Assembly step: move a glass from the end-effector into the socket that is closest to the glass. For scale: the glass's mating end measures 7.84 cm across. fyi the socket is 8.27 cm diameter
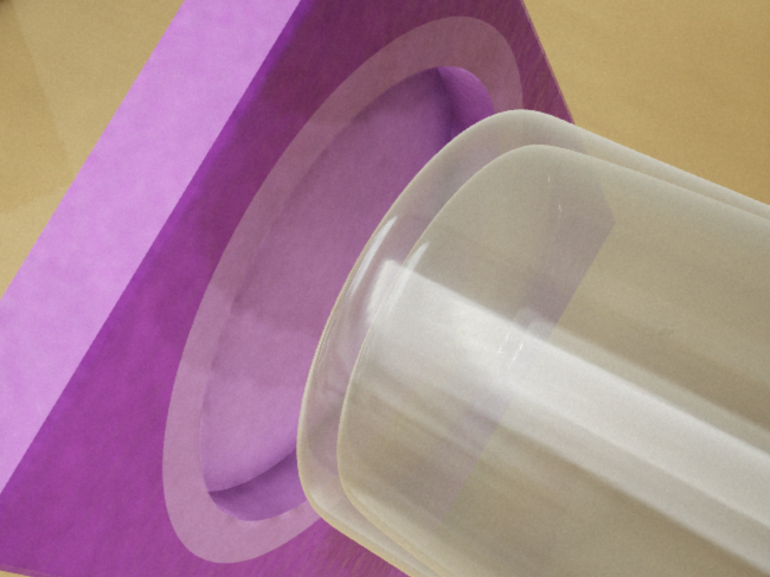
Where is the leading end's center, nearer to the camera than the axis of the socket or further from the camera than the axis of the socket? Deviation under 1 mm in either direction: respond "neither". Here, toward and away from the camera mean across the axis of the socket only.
Further
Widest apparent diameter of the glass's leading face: 433 px
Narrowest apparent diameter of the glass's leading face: 161 px
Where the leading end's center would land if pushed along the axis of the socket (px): x=395, y=298
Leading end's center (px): x=422, y=312
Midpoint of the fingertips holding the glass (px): x=714, y=534
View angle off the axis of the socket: 67°
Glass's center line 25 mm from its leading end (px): x=548, y=378
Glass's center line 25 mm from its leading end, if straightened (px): x=548, y=379
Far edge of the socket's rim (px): x=439, y=342
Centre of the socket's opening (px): x=362, y=302
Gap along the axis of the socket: 6 mm
